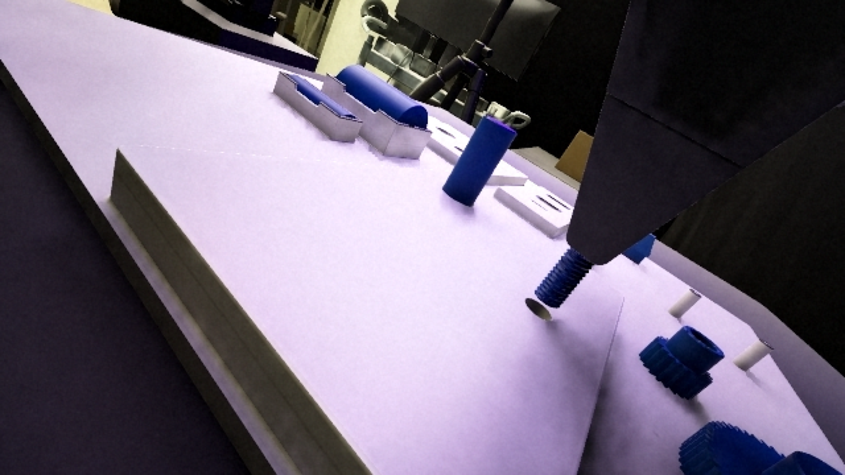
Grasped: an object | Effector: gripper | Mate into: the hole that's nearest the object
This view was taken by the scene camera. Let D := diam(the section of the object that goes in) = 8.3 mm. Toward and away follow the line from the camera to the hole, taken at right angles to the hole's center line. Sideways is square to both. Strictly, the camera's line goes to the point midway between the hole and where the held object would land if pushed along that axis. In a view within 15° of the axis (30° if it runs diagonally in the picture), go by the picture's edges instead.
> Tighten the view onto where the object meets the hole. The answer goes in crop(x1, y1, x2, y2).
crop(490, 240, 630, 380)
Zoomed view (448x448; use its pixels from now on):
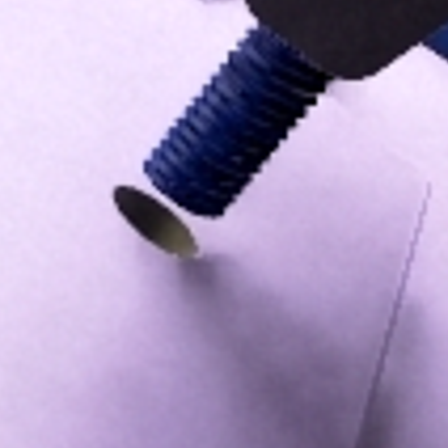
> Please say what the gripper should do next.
It's lined up and straight, so slide it straight in.
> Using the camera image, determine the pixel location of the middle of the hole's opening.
[156, 220]
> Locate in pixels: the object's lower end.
[181, 189]
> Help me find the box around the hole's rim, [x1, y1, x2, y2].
[114, 185, 198, 256]
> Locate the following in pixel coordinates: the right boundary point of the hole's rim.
[197, 253]
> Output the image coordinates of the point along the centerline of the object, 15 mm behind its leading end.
[284, 62]
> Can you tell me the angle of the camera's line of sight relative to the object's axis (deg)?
69°
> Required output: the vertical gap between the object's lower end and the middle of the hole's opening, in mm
4 mm
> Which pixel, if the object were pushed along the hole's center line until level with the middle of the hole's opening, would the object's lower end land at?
[156, 219]
